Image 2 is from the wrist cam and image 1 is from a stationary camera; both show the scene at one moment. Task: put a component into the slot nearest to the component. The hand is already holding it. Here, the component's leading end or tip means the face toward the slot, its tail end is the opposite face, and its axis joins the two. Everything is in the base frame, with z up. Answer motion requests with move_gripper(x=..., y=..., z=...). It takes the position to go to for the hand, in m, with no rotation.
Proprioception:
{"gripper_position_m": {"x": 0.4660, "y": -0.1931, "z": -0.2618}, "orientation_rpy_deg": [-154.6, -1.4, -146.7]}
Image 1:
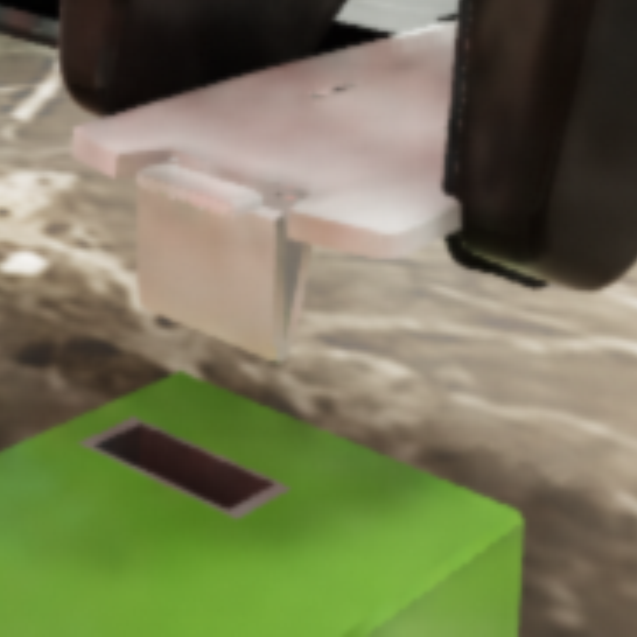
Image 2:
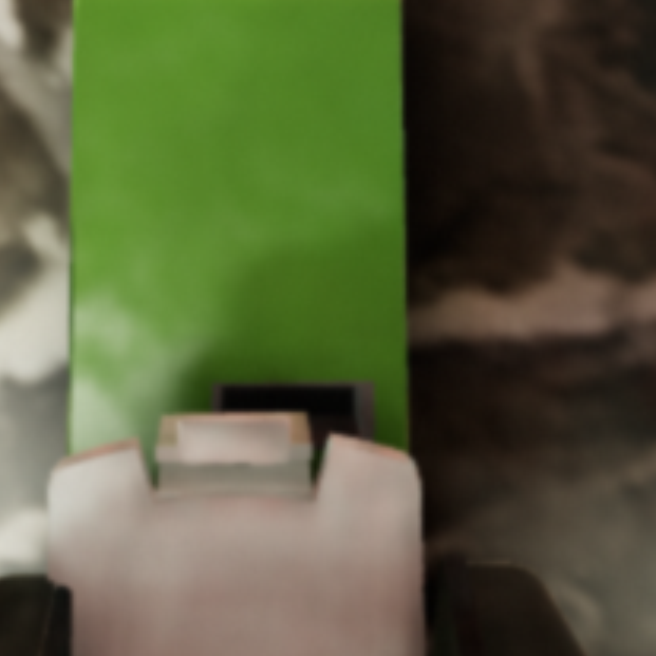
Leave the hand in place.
move_gripper(x=0.4660, y=-0.1931, z=-0.2618)
